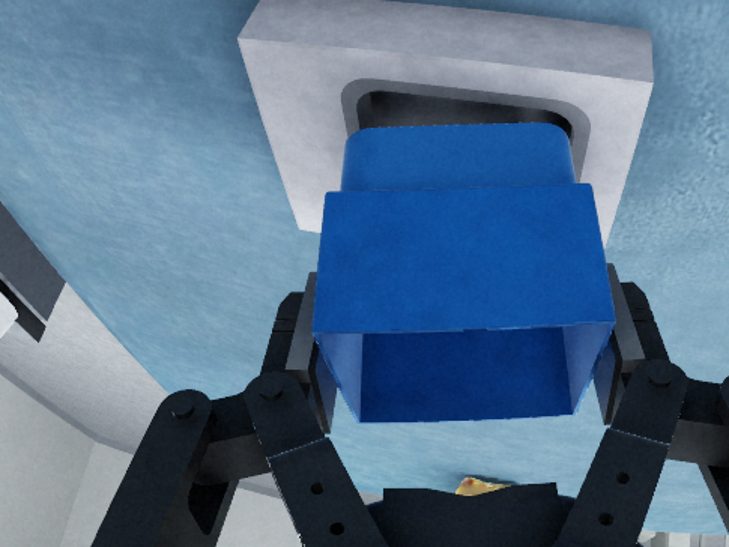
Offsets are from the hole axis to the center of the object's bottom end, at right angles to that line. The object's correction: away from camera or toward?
Away from the camera.

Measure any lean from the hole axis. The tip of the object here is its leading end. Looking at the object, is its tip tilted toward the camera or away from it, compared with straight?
away

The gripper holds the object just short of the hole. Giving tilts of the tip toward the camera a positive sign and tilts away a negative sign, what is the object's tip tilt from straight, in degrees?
-1.9°

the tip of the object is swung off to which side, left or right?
left

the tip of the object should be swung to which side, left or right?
right
